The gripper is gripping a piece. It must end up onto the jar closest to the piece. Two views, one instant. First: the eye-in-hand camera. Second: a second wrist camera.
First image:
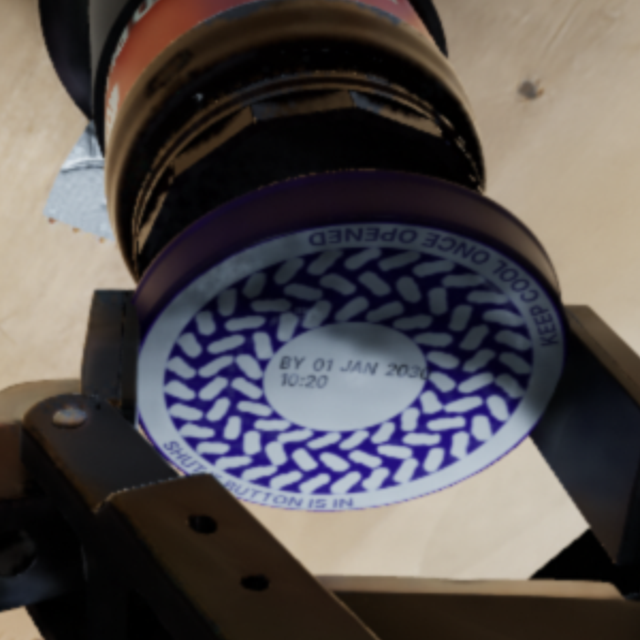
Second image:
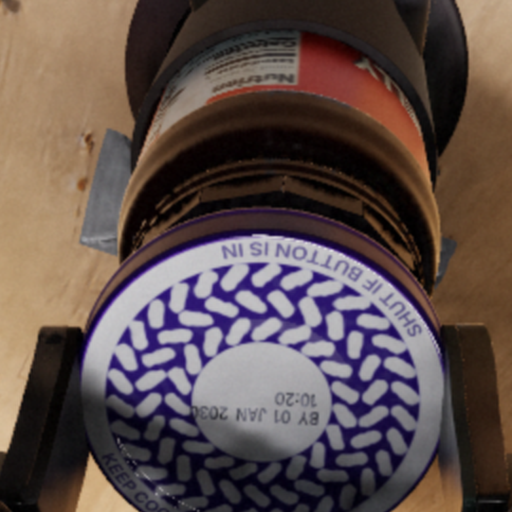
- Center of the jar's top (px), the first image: (316, 269)
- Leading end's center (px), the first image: (337, 339)
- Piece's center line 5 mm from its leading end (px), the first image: (341, 363)
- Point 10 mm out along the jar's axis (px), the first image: (325, 304)
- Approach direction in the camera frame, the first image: [-0.03, -0.57, 0.82]
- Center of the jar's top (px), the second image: (271, 326)
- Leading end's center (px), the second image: (262, 380)
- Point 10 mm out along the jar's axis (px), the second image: (268, 356)
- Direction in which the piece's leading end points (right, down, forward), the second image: [0.04, -0.45, 0.89]
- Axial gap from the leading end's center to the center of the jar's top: 18.3 mm
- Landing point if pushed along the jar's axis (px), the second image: (267, 322)
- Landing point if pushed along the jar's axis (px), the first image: (319, 274)
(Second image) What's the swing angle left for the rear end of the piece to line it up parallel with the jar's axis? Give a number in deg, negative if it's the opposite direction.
+1
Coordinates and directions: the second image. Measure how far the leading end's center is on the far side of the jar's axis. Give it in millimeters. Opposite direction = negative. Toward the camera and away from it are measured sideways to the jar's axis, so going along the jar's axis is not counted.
-0.8
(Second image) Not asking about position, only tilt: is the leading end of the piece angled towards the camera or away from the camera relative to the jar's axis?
Away
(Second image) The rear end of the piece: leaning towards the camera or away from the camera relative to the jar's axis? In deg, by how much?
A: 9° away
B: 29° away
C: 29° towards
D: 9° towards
D
